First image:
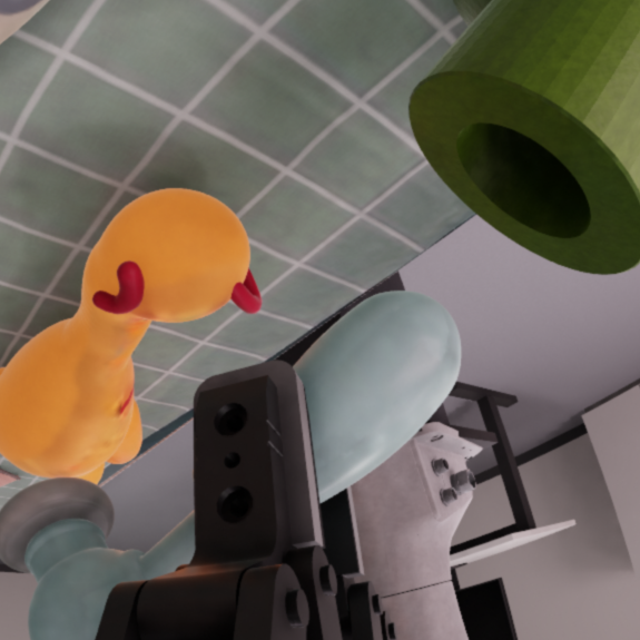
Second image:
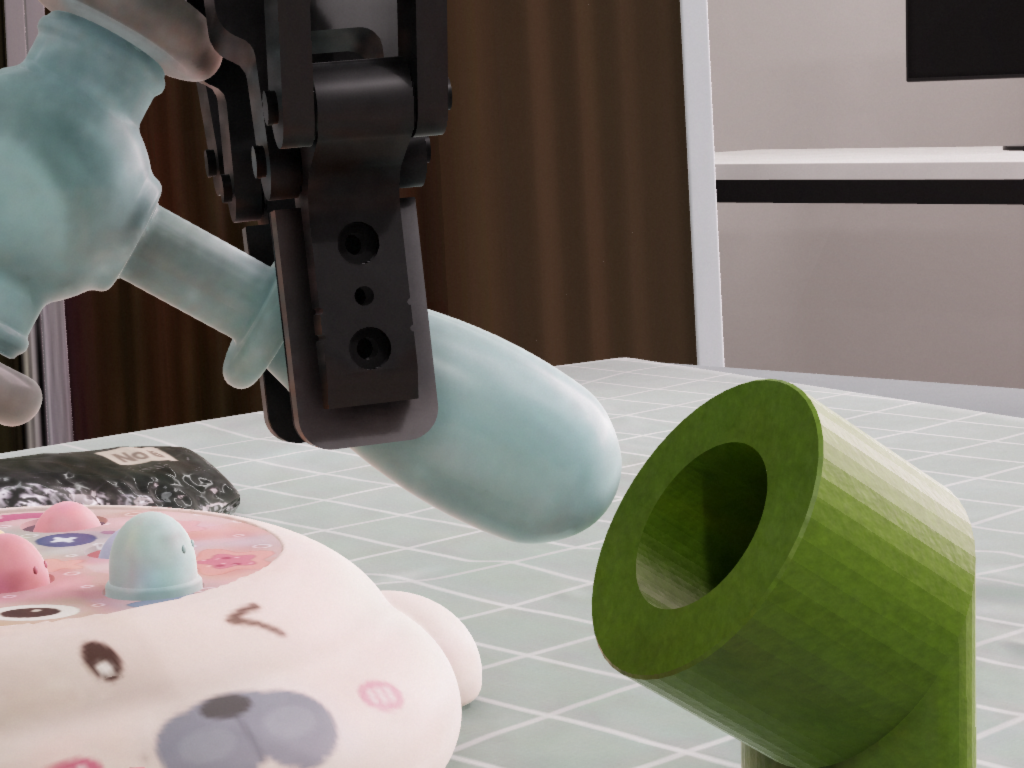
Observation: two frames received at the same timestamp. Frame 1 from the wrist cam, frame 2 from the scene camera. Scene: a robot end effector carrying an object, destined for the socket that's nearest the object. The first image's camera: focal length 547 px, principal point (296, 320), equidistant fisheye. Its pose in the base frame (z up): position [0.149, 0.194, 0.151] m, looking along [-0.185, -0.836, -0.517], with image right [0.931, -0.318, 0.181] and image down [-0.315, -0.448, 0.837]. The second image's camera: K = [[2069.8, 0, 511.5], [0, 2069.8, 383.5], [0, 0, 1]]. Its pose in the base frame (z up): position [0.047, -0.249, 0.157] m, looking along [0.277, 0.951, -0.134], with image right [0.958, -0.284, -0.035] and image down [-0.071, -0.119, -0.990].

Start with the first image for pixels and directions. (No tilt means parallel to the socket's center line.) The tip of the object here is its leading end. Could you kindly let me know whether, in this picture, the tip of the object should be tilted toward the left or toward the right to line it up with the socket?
The tip should be tilted toward the left.

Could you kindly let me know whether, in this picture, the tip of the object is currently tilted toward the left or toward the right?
The tip is tilted toward the right.
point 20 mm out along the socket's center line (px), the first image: (472, 253)
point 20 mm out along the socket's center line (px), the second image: (618, 473)
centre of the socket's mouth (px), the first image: (522, 183)
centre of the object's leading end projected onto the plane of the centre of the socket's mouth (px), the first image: (508, 219)
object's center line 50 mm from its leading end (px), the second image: (352, 360)
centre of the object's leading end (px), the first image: (441, 311)
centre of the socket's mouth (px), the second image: (700, 524)
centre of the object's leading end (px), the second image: (609, 499)

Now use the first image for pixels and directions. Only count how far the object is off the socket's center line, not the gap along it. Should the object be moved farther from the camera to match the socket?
No

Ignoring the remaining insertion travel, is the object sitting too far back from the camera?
Yes.

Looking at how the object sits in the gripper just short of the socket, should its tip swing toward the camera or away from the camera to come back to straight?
Its tip should swing 10.6° toward the camera.
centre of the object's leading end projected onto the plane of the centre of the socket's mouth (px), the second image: (735, 576)
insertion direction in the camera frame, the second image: [0.77, 0.48, 0.42]

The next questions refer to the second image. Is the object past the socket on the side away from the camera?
No

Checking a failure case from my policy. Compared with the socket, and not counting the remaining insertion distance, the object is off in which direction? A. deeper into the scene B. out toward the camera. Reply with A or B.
B
